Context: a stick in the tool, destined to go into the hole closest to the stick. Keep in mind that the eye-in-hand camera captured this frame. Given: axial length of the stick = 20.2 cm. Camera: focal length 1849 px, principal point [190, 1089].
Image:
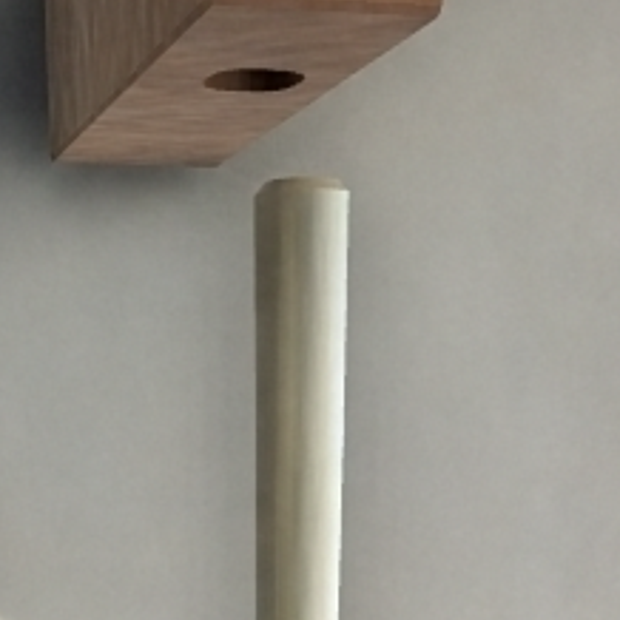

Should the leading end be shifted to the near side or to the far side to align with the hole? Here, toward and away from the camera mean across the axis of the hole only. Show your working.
Leading end at [300, 181], hole at [253, 80]
Gap along the axis ≈ 7.5 mm
Pushed straight in, it lands at [301, 67]
Its miss has a component of 11.8 px to the near side
Scale that way ≈ 3.14 px/mm
Offset = 11.8 / 3.14 = 3.8 mm
Answer: far side

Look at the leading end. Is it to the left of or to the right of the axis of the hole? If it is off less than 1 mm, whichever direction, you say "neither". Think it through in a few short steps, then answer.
Leading end at [300, 181], hole at [253, 80]
Gap along the axis ≈ 7.5 mm
Pushed straight in, it lands at [301, 67]
Its miss has a component of 47.9 px right
Scale that way ≈ 13.54 px/mm
Offset = 47.9 / 13.54 = 3.5 mm
Answer: right
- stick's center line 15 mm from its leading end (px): [300, 397]
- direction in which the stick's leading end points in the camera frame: [-0.02, -0.94, -0.35]
